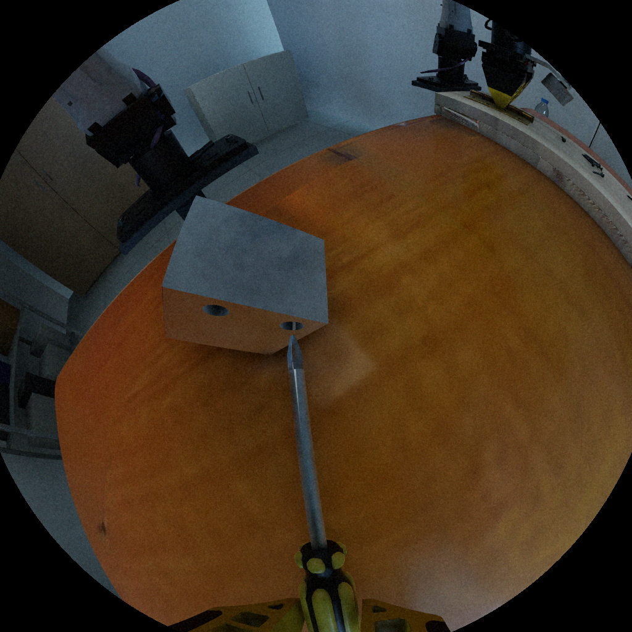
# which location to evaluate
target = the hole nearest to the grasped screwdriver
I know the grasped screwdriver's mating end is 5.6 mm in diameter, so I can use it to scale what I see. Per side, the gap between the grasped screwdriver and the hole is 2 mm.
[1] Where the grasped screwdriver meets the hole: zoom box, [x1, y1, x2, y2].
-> [240, 290, 370, 420]
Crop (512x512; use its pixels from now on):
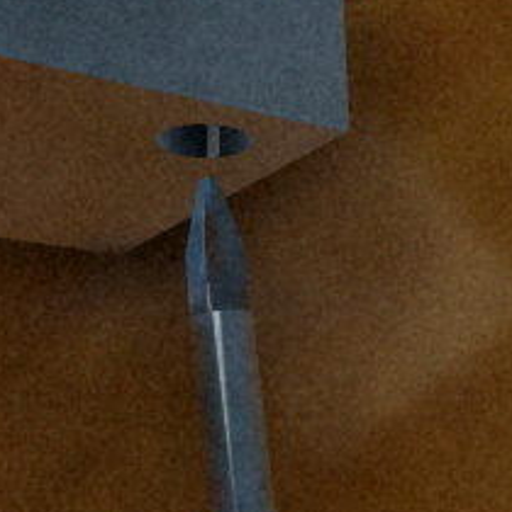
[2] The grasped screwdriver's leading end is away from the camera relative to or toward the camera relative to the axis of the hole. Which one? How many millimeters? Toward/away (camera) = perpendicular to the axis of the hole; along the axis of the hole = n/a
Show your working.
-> Leading end at [207, 178], hole at [204, 141]
Gap along the axis ≈ 5.7 mm
Pushed straight in, it lands at [208, 122]
Its miss has a component of 19.7 px toward the camera
Scale that way ≈ 3.73 px/mm
Offset = 19.7 / 3.73 = 5.3 mm
Final answer: toward, 5.3 mm
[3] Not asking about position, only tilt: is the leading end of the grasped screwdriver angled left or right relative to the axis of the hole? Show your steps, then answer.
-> Leading end at [207, 178]
20 mm back along its center line: [229, 393]
If it were straight, that would be at [207, 395]
The difference has a component of 21.9 px right
At about 11.53 px/mm, that's 21.9 / 11.53 = 1.9 mm
Its rear end leans asin(1.9 / 20) = 5° that way, so its leading end points left
Final answer: left
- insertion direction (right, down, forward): [-0.03, -0.92, 0.39]
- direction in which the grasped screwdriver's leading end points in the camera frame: [-0.12, -0.92, 0.38]
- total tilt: 5°
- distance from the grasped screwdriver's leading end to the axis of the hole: 5.3 mm
